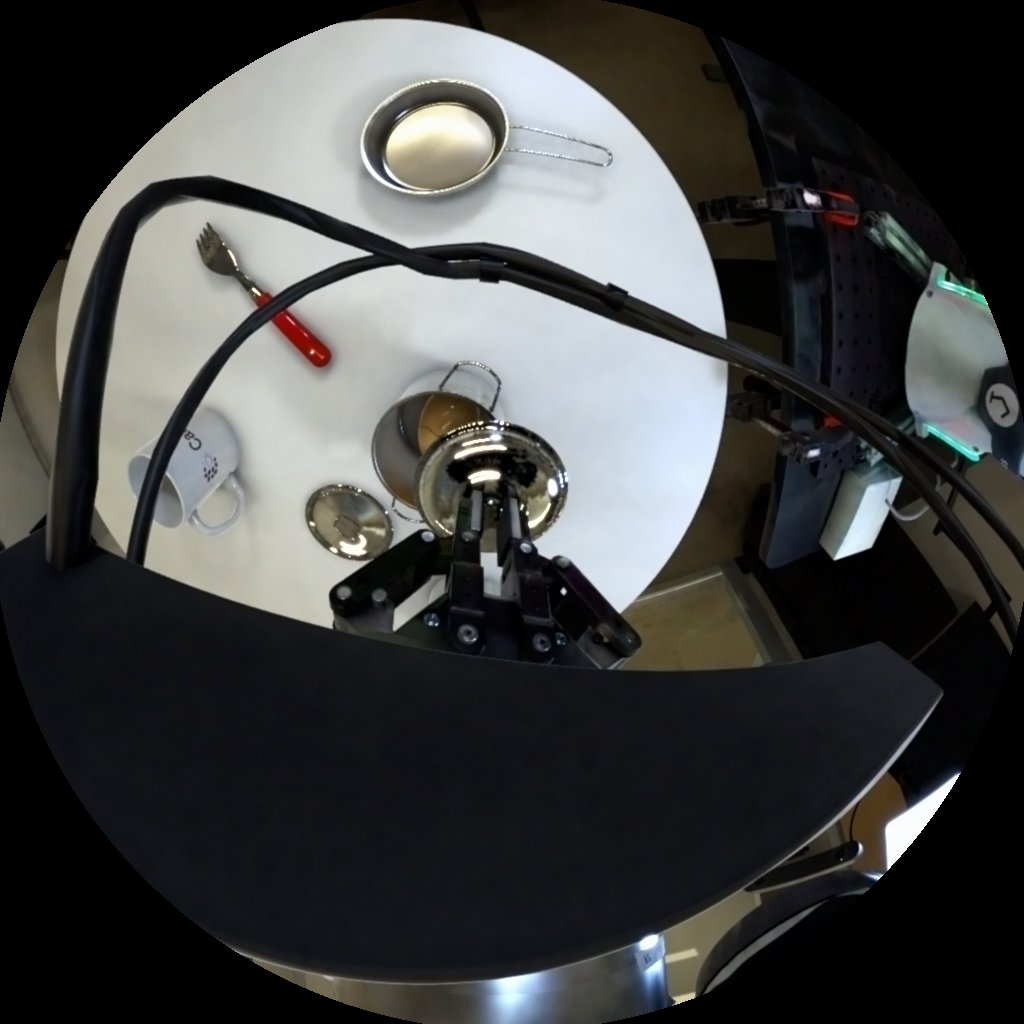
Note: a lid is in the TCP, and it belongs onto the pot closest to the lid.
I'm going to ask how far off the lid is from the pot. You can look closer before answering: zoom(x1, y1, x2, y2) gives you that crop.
zoom(350, 300, 770, 720)
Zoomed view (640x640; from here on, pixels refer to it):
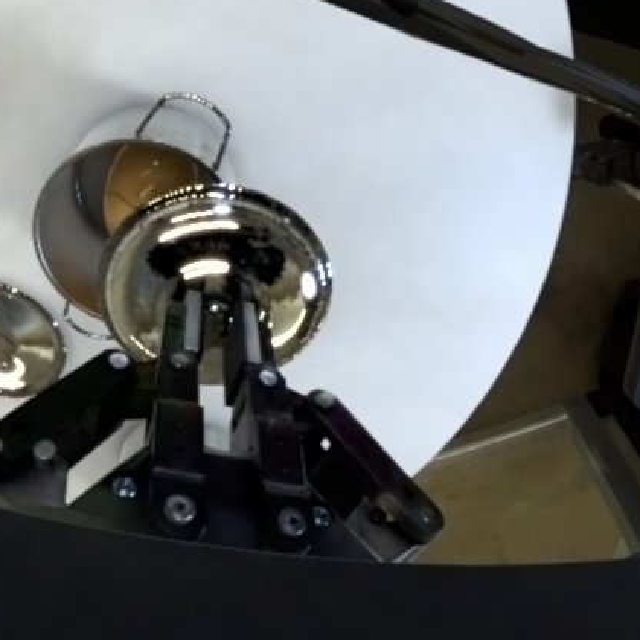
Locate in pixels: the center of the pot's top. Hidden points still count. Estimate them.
x=135, y=242
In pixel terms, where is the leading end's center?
x=213, y=295
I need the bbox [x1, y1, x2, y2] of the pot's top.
[31, 138, 243, 328]
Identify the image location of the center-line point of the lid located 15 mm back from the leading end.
x=213, y=317
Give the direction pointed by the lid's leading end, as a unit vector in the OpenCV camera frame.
[-0.05, -0.58, 0.81]
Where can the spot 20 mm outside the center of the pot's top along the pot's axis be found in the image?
x=128, y=264
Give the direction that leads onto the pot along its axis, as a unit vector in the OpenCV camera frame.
[-0.04, -0.59, 0.81]
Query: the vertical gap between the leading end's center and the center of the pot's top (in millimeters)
29 mm
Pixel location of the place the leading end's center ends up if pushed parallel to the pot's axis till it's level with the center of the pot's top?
x=214, y=260
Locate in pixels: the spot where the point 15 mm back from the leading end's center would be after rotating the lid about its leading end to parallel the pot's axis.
x=213, y=317
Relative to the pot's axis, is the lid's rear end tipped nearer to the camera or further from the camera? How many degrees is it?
Nearer, 1°
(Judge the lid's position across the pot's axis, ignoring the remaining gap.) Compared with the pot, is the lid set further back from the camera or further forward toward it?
Further back
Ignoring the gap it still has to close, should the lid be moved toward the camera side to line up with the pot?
Yes
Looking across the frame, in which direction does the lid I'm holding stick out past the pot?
To the right.
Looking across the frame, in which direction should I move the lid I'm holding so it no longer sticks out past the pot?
To the left.
